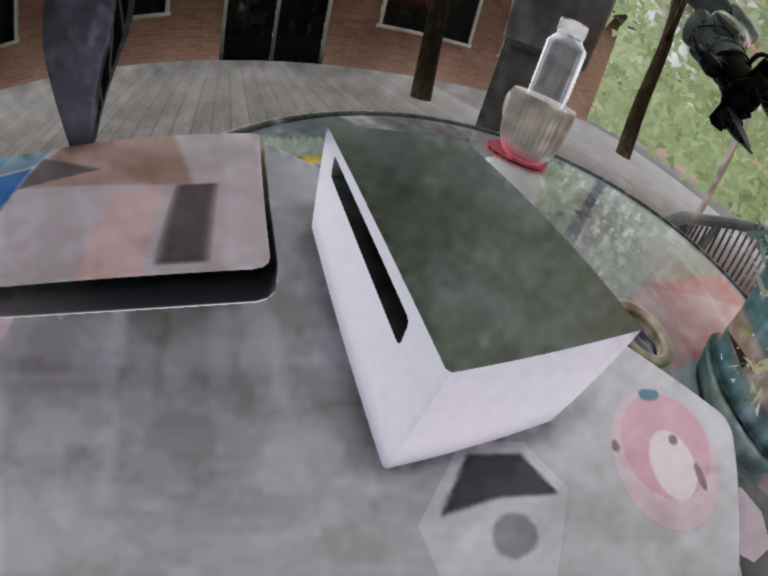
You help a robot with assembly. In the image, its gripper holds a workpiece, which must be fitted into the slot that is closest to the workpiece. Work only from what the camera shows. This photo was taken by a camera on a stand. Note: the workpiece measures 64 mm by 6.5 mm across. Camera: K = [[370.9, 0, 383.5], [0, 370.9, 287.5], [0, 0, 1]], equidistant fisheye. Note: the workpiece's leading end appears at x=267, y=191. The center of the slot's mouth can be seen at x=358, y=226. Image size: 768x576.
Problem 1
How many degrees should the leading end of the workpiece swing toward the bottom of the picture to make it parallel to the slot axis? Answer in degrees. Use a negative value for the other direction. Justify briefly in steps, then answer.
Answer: Leading end at x=267, y=191
50 mm back along its center line: x=61, y=205
If it were straight, that would be at x=61, y=202
The difference has a component of 3.4 px toward the bottom of the picture
At about 4.42 px/mm, that's 3.4 / 4.42 = 0.8 mm
Its tail end leans asin(0.8 / 50) = 1° that way, so its leading end points toward the top of the picture
Answer: 1
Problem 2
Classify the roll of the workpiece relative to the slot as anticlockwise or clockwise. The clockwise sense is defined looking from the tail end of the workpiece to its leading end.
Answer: Anticlockwise
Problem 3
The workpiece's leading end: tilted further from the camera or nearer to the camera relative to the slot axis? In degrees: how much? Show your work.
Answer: Leading end at x=267, y=191
50 mm back along its center line: x=61, y=205
If it were straight, that would be at x=61, y=202
The difference has a component of 0.3 px further from the camera
At about 1.83 px/mm, that's 0.3 / 1.83 = 0.2 mm
Its tail end leans asin(0.2 / 50) = 0° that way
Answer: 0°
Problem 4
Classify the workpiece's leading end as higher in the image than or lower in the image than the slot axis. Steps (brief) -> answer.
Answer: Leading end at x=267, y=191, slot at x=358, y=226
Gap along the axis ≈ 21.0 mm
Pushed straight in, it lands at x=357, y=193
Its miss has a component of 33.2 px toward the top of the picture
Scale that way ≈ 4.24 px/mm
Offset = 33.2 / 4.24 = 7.8 mm
Answer: Higher
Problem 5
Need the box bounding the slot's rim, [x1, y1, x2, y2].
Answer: [330, 155, 409, 346]
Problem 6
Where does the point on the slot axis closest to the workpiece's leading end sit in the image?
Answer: x=267, y=227
